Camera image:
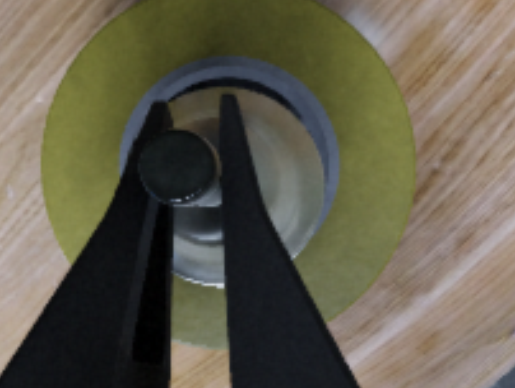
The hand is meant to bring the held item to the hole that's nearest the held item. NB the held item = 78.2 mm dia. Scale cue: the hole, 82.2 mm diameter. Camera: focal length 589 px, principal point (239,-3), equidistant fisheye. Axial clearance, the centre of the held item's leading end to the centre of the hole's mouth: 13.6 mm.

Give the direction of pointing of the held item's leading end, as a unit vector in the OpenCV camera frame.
[0.04, 0.34, 0.94]
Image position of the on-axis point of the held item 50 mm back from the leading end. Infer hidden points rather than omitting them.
(211,182)
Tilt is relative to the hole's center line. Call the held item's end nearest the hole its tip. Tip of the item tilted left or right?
Right
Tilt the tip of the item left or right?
Left
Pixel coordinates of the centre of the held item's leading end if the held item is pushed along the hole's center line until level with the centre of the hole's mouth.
(222,185)
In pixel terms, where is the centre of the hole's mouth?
(229,164)
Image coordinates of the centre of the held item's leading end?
(222,186)
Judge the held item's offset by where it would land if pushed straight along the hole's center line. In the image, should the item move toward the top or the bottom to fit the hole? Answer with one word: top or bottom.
top
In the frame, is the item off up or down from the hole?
down
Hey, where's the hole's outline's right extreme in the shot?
(329,163)
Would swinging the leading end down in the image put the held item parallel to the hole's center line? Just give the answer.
No
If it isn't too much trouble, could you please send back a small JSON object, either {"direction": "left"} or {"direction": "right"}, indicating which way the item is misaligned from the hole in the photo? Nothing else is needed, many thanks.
{"direction": "left"}
